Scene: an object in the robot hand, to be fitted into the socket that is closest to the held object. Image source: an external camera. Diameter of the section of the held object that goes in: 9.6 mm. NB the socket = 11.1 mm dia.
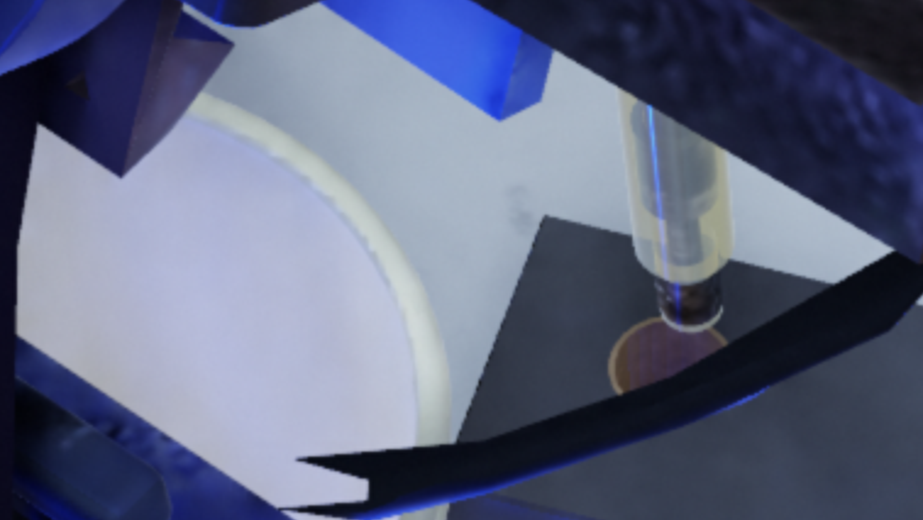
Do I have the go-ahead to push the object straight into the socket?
Not yet. Tilt the object's back end 3° to the right, pivoting on its leading end. Shift the object 2 mm to the left and 6 mm toward the viewer. Then guide it straight in.
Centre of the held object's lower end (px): (691, 307)
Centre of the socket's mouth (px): (671, 367)
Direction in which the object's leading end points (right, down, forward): [0.06, 0.53, 0.84]
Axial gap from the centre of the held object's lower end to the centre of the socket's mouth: 2 mm
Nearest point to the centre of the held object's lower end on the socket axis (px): (671, 355)
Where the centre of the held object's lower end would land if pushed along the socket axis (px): (691, 319)
